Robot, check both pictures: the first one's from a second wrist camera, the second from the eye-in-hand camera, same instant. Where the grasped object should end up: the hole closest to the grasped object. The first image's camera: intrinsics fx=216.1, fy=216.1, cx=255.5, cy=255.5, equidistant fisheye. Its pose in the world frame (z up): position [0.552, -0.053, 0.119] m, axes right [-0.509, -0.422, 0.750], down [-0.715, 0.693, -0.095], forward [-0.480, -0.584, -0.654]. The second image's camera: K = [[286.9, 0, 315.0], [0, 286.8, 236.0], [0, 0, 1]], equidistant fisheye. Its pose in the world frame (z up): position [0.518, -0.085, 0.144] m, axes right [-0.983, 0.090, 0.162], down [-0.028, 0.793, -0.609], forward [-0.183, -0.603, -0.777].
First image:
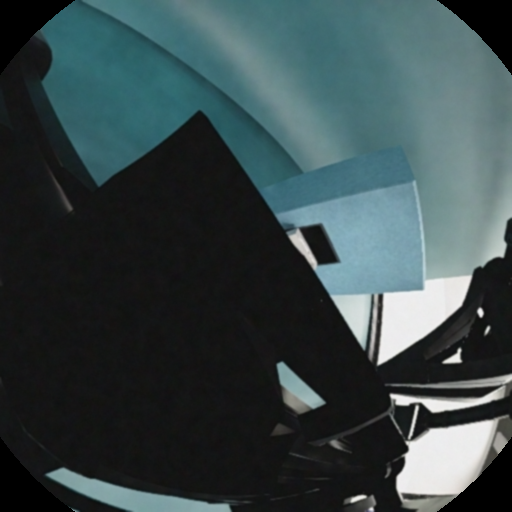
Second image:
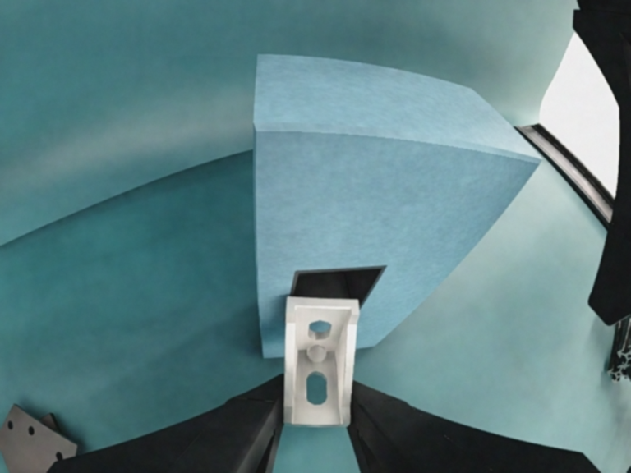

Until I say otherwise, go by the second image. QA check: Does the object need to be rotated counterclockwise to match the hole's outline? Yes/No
No
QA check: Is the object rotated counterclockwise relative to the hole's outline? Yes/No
Yes
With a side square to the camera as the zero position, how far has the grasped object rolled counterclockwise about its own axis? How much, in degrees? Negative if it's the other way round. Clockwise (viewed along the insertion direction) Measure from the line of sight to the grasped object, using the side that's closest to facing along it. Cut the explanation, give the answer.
-5
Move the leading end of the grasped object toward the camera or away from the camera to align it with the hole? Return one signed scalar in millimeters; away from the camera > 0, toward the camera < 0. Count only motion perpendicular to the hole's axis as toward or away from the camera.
-4.4
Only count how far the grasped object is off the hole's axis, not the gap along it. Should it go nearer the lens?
Yes
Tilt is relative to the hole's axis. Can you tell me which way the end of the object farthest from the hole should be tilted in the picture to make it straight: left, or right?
Right
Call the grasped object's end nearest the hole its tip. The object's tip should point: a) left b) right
a
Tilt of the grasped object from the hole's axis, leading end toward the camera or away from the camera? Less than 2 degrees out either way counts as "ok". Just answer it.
Away
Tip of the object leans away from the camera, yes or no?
Yes
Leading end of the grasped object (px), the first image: (280, 255)
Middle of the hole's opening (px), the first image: (298, 249)
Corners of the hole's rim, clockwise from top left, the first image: (259, 236), (319, 224), (338, 262), (282, 268)
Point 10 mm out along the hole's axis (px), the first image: (292, 266)
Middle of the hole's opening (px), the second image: (330, 298)
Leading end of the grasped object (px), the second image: (318, 325)
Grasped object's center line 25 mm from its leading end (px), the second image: (319, 407)
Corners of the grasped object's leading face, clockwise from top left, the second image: (284, 296), (360, 299), (344, 347), (286, 345)
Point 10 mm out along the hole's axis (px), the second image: (336, 329)
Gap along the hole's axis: 6.4 mm
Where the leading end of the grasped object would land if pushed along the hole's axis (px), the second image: (315, 306)
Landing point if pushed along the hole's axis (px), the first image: (285, 245)
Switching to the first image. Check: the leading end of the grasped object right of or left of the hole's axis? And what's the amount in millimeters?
Left, 6.5 mm
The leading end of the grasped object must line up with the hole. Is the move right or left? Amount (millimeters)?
Right, 6.5 mm
